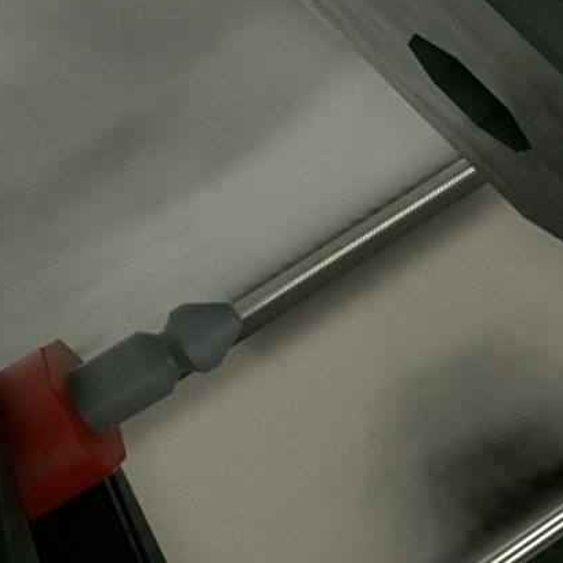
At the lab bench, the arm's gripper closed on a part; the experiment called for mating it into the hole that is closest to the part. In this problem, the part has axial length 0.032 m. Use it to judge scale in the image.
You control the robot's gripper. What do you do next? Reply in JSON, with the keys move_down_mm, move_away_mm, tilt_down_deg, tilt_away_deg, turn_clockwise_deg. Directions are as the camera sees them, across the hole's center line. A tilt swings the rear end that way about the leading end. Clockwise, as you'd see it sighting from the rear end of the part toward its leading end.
{"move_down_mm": 0.1, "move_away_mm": -3.8, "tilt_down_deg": 13, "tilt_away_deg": -6, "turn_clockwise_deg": 0}
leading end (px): [237, 312]
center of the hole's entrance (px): [467, 94]
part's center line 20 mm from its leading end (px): [39, 430]
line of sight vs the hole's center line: 78 degrees
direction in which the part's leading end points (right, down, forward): [0.84, -0.53, -0.14]
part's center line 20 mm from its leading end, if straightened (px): [63, 479]
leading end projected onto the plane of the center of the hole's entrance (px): [459, 99]
